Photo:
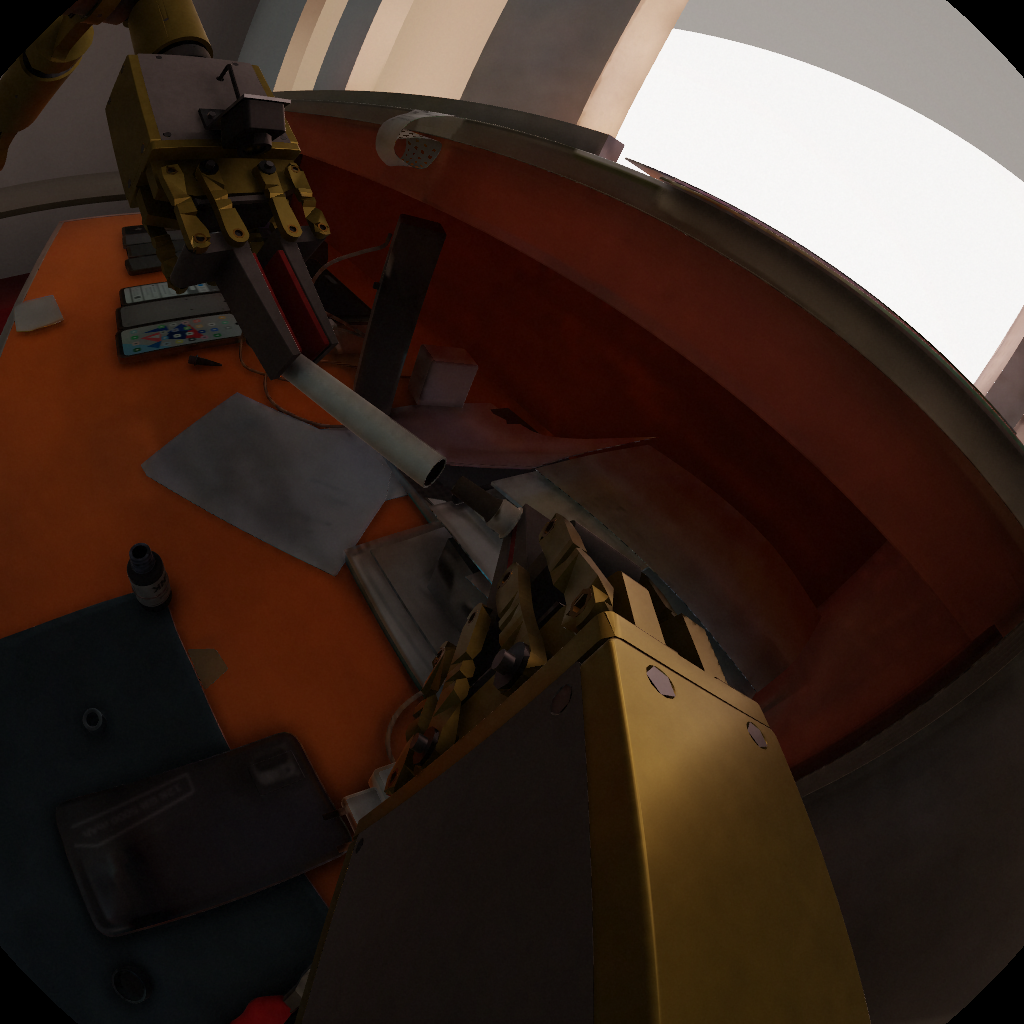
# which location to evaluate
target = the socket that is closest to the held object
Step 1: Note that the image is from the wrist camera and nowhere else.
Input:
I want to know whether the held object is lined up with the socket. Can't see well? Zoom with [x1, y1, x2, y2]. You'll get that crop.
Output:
[400, 400, 530, 530]
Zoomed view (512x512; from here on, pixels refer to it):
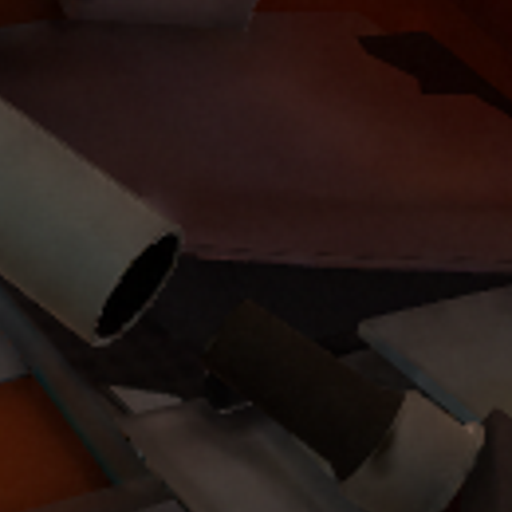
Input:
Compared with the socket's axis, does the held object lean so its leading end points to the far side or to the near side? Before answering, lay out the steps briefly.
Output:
If it were straight, the held object would be seen about 76° from end-on
It's seen about 94° from end-on
Its rear end leans 94 - 76 = 18° to the far side, so its leading end points to the near side
=> near side
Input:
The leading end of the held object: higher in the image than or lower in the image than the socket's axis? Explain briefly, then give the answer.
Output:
Leading end at [221, 328], socket at [138, 287]
Gap along the axis ≈ 10.2 mm
Pushed straight in, it lands at [141, 269]
Its miss has a component of 16.0 px toward the top of the picture
Scale that way ≈ 9.92 px/mm
Offset = 16.0 / 9.92 = 1.6 mm
=> higher
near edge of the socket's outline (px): [122, 275]
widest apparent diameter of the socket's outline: 128 px
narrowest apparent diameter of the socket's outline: 38 px
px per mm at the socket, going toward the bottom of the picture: 9.9
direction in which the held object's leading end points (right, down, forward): [-0.79, -0.58, -0.21]
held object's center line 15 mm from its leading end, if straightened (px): [341, 416]
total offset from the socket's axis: 2.9 mm
